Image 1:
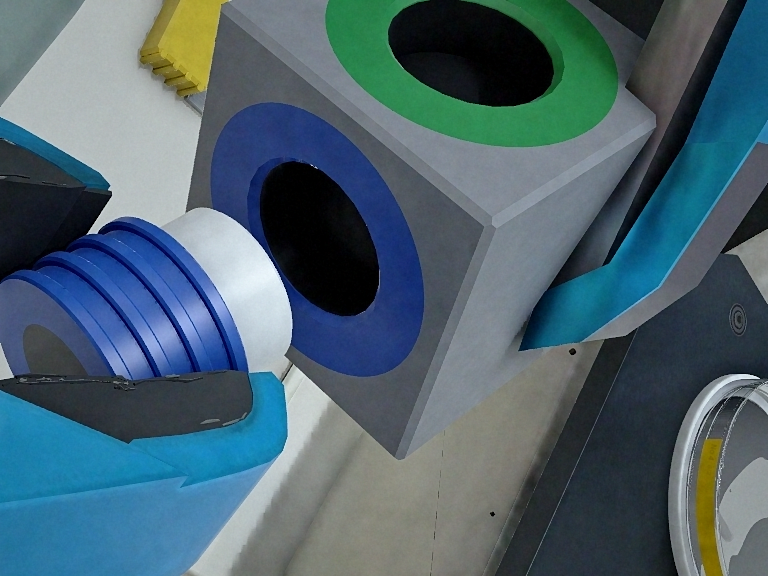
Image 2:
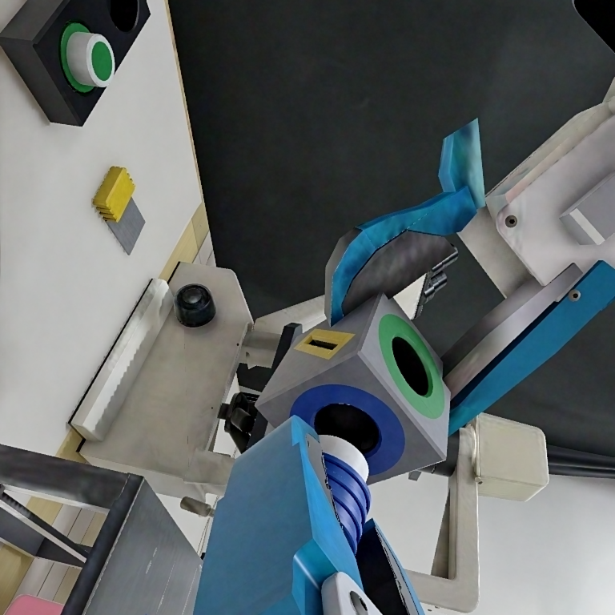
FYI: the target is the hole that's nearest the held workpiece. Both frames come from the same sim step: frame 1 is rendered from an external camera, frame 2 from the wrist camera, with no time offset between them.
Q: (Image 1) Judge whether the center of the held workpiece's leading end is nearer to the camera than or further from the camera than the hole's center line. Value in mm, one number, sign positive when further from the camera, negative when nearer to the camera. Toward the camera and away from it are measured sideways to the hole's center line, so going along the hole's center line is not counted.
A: 0.2
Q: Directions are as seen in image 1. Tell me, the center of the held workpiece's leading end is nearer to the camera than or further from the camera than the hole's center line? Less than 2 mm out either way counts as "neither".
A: neither
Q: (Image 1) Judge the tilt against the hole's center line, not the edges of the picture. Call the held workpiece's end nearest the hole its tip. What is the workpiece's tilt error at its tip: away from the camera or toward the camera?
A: The tip is off by 4° toward the camera.
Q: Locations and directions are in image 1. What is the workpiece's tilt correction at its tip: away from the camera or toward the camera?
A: The tip needs 4° away from the camera.
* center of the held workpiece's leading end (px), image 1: (237, 283)
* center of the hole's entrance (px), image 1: (311, 243)
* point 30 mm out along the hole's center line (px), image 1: (195, 310)
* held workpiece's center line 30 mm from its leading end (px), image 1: (107, 360)
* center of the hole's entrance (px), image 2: (345, 432)
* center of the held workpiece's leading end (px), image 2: (334, 460)
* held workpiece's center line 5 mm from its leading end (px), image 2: (331, 468)
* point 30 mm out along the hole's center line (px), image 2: (329, 479)
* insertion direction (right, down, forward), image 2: [0.30, -0.46, 0.84]
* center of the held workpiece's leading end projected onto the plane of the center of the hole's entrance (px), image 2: (344, 431)
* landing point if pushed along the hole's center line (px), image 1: (309, 241)
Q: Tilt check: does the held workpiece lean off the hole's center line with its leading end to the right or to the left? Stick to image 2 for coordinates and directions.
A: right
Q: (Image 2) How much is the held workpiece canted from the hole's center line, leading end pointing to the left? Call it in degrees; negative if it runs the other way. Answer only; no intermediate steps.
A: -4
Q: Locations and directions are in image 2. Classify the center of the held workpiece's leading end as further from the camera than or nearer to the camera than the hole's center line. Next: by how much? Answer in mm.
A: nearer, 0.3 mm
